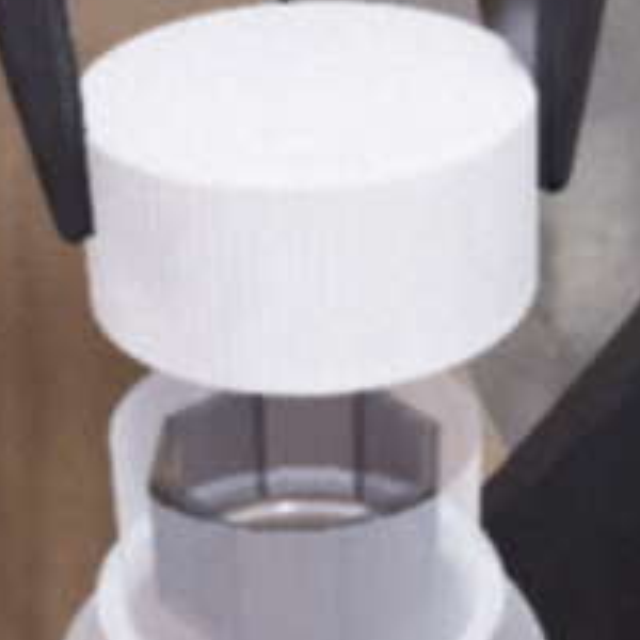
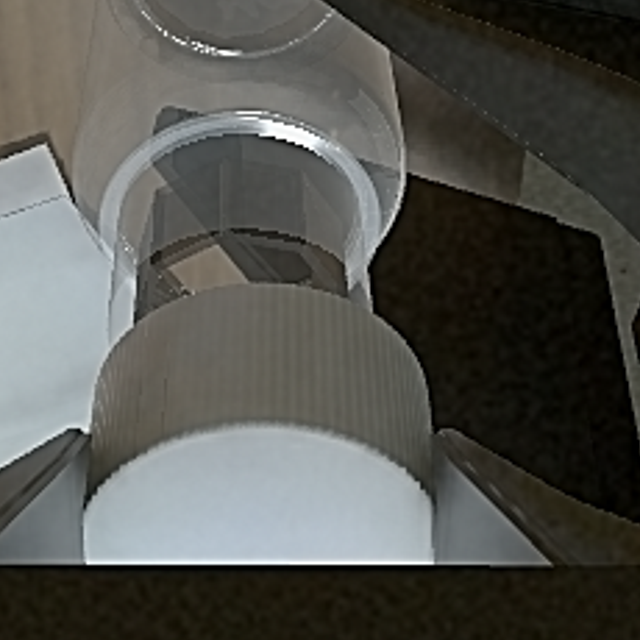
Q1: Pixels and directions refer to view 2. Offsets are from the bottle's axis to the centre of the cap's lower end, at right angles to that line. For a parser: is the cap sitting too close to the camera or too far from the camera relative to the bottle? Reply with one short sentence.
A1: It is too close to the camera.
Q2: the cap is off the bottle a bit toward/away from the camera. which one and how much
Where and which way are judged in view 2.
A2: toward, 1.9 mm
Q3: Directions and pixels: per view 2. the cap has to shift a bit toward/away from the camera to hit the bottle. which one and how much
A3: away, 1.9 mm
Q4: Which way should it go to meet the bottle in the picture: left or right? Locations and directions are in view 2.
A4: Left
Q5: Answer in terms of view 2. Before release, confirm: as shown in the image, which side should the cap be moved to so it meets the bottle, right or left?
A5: Left
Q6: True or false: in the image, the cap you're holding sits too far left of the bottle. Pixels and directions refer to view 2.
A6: False
